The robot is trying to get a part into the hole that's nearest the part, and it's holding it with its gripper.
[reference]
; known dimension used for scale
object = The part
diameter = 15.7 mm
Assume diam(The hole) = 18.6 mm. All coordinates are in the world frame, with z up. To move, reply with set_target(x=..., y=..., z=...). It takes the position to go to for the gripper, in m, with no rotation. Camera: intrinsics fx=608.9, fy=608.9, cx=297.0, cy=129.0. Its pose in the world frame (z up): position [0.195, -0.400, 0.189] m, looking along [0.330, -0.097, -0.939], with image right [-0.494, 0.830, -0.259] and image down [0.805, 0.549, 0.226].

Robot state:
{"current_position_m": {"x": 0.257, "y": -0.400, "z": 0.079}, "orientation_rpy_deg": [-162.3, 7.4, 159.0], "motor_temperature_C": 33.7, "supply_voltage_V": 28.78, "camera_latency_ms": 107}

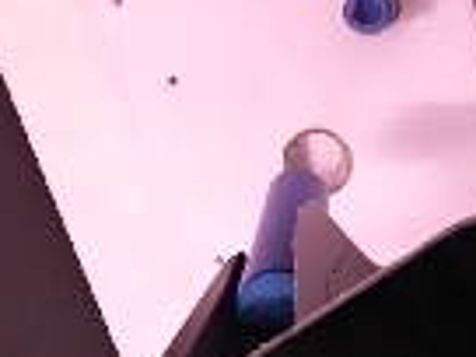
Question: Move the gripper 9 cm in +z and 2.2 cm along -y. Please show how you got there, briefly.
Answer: Now at {"x": 0.257, "y": -0.400, "z": 0.079}
Move by {"x": 0.000, "y": -0.022, "z": 0.090}
x: 0.257 + 0.000 = 0.257
y: -0.400 - 0.022 = -0.422
z: 0.079 + 0.090 = 0.169
Answer: set_target(x=0.257, y=-0.422, z=0.169)
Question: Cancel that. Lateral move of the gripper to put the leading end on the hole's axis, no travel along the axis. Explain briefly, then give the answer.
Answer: Now at {"x": 0.257, "y": -0.400, "z": 0.079}
Move by {"x": 0.004, "y": -0.002, "z": 0.000}
x: 0.257 + 0.004 = 0.261
y: -0.400 - 0.002 = -0.402
z: 0.079 + 0.000 = 0.079
Answer: set_target(x=0.261, y=-0.402, z=0.079)
